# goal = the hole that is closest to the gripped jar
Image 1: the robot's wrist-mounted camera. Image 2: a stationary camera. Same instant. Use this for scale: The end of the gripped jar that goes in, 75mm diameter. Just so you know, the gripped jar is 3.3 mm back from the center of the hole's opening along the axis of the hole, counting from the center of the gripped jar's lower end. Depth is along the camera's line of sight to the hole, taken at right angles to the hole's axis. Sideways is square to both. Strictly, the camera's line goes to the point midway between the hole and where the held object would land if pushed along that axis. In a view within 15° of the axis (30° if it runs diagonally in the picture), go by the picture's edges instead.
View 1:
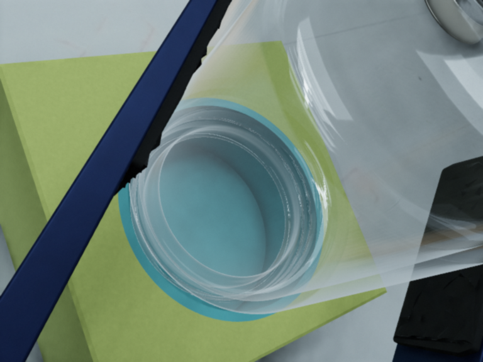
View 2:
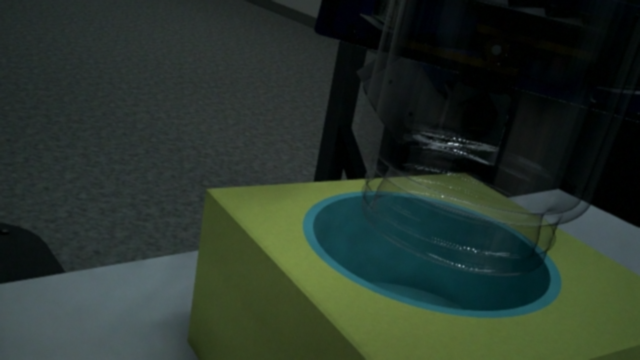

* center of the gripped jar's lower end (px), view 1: [216, 210]
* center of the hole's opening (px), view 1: [231, 202]
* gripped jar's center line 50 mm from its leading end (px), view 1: [295, 158]
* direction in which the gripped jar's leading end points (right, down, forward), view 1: [-0.46, 0.32, 0.83]
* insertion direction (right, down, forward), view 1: [-0.50, 0.33, 0.80]
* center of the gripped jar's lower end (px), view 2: [450, 230]
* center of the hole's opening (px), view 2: [430, 244]
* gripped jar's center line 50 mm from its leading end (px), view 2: [496, 83]
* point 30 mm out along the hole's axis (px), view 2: [452, 157]
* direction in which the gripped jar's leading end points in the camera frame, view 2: [-0.22, 0.92, 0.34]
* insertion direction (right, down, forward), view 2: [-0.17, 0.92, 0.36]
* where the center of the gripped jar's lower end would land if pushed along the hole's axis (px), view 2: [448, 239]
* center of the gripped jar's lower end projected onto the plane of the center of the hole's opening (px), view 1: [211, 213]
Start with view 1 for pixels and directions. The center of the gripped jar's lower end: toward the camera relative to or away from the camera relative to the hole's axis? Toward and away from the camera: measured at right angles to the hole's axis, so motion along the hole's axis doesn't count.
toward
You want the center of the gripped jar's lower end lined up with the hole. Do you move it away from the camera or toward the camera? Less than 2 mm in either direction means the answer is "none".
away
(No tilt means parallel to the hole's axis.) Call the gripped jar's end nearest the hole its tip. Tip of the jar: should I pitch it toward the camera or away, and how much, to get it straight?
Toward, 3°
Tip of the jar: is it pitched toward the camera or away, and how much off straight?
Away, 3°
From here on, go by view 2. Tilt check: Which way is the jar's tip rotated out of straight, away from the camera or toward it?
The tip is rotated 2° toward the camera.
